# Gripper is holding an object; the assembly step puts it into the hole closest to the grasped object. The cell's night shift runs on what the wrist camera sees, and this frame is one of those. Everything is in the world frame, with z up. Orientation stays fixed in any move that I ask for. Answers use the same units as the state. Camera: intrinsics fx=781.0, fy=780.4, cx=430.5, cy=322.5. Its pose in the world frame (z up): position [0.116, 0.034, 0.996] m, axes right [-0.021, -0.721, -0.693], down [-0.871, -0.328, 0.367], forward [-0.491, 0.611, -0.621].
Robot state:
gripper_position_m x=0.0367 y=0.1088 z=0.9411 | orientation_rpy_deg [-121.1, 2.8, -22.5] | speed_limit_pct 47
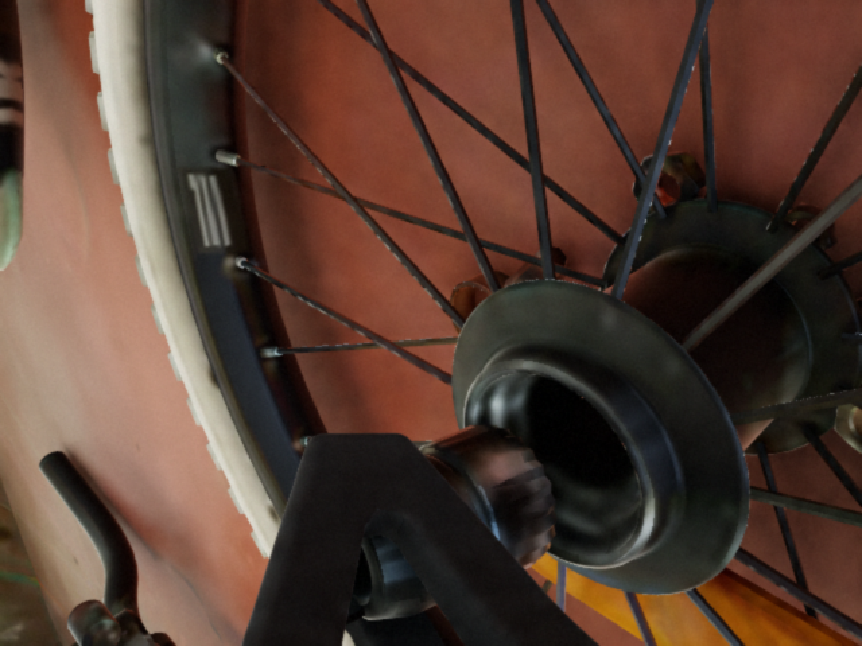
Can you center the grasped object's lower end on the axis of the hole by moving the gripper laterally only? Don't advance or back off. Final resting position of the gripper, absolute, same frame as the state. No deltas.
x=0.0388 y=0.1063 z=0.9411
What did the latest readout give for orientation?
[-121.1, 2.8, -22.5]
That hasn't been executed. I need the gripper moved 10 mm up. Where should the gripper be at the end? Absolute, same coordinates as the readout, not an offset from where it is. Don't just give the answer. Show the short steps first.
Now at x=0.0367 y=0.1088 z=0.9411
Move by x=0.0000 y=0.0000 z=0.0100
x: 0.0367 + 0.0000 = 0.0367
y: 0.1088 + 0.0000 = 0.1088
z: 0.9411 + 0.0100 = 0.9511
Answer: x=0.0367 y=0.1088 z=0.9511
